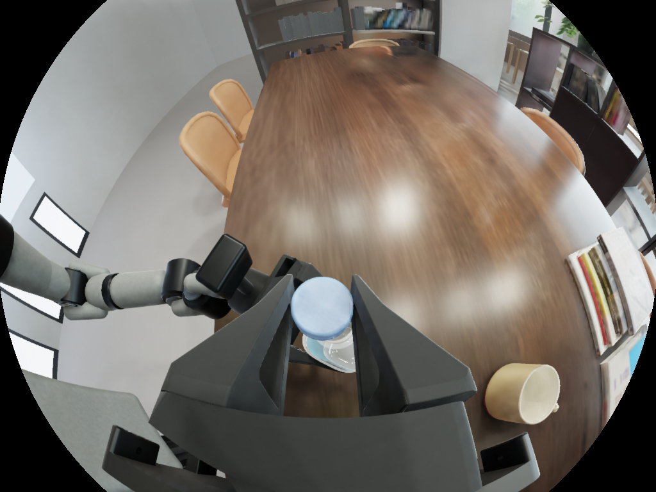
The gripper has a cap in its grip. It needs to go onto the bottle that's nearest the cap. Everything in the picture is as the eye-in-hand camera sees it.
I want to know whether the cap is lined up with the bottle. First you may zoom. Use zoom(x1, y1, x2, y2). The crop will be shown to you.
zoom(270, 260, 390, 380)
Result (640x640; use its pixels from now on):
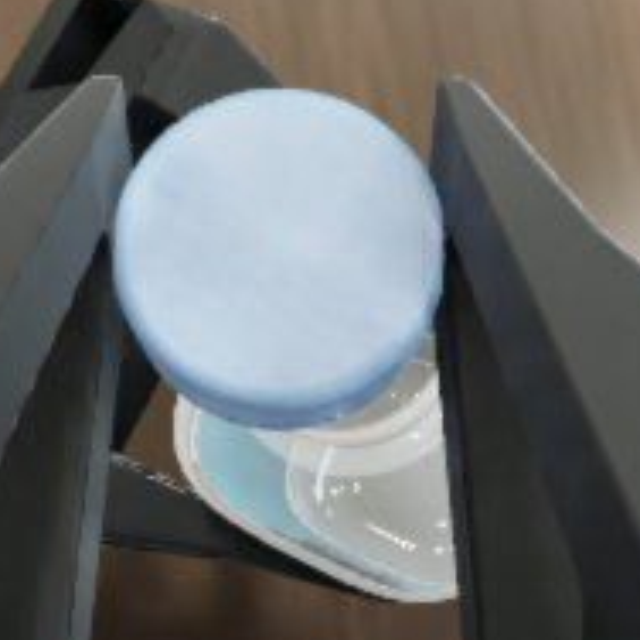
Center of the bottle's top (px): (334, 316)
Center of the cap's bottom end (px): (280, 282)
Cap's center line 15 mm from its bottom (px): (278, 241)
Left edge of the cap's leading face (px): (129, 279)
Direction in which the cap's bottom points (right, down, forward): [-0.01, 0.51, 0.86]
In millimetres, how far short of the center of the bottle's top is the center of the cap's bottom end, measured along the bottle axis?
Can't tell exactly from nearly end-on: about 0 to 13 mm. A side view would settle it.
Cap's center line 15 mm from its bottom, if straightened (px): (251, 243)
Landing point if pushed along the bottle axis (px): (297, 304)
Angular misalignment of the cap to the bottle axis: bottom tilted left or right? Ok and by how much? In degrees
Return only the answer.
Left, 9.2°
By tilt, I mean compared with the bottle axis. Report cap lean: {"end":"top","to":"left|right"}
{"end":"top","to":"right"}
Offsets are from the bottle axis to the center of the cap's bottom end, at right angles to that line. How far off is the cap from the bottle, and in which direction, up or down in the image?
1.6 mm up
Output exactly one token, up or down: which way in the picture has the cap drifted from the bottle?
up
